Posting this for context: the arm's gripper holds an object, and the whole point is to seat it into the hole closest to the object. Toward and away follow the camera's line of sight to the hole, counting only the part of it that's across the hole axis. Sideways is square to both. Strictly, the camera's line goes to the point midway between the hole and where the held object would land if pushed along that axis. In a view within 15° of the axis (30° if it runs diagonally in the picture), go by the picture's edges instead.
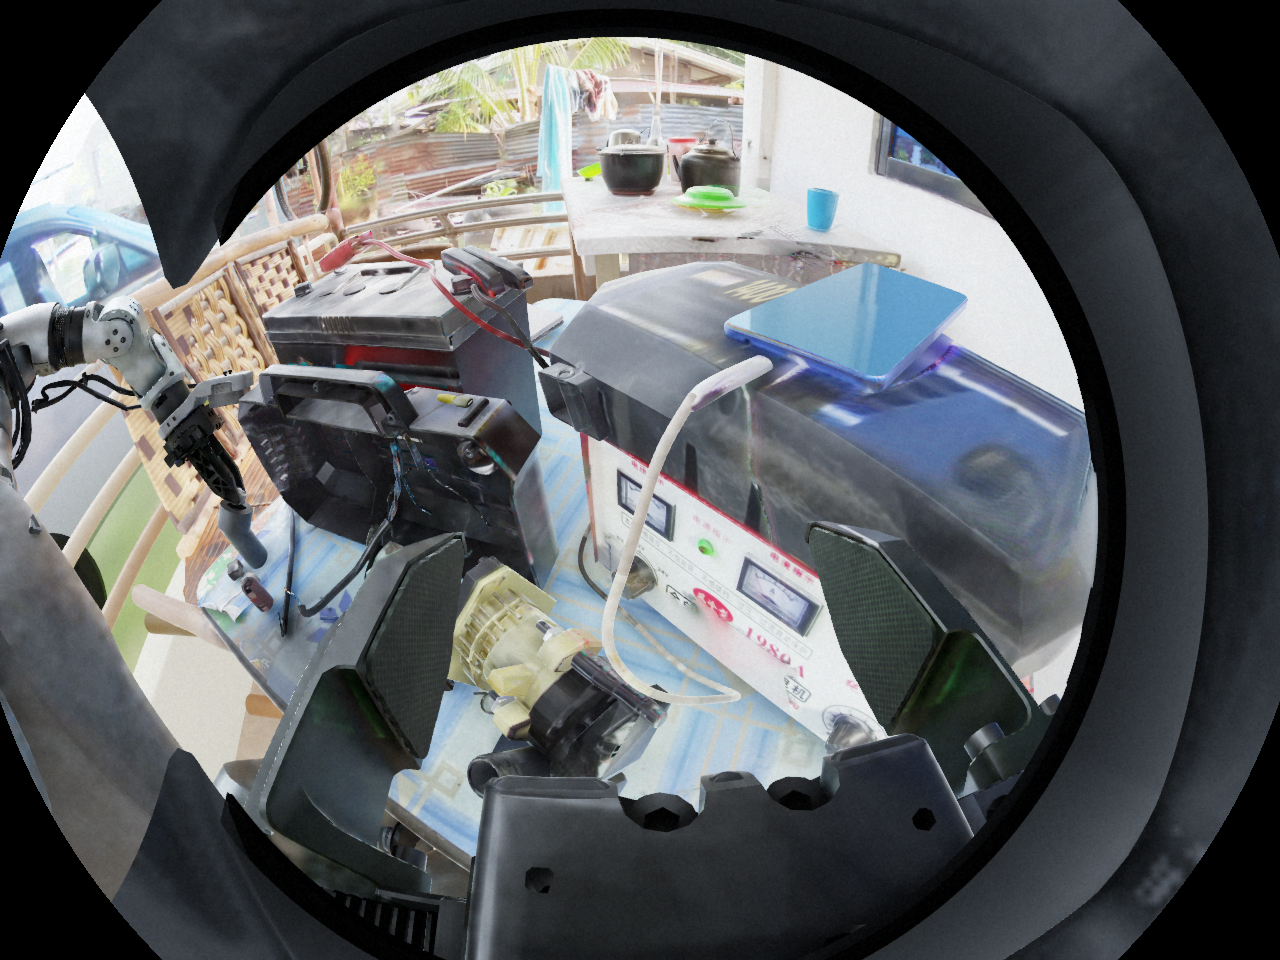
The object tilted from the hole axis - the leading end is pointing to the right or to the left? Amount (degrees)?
3.9 degrees left

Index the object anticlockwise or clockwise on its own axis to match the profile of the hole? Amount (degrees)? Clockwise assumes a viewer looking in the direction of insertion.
Unclear from this view: probably between 17.0 degrees clockwise and 13.0 degrees anticlockwise. A closer look or another angle would help.

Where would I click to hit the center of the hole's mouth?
(236,506)

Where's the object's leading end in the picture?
(235,501)

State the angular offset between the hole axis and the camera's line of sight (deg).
67.2

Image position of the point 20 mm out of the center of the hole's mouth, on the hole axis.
(239,488)

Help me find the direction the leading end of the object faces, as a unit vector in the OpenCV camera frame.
[-0.43, 0.90, 0.04]

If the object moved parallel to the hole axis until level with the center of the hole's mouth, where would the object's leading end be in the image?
(234,505)
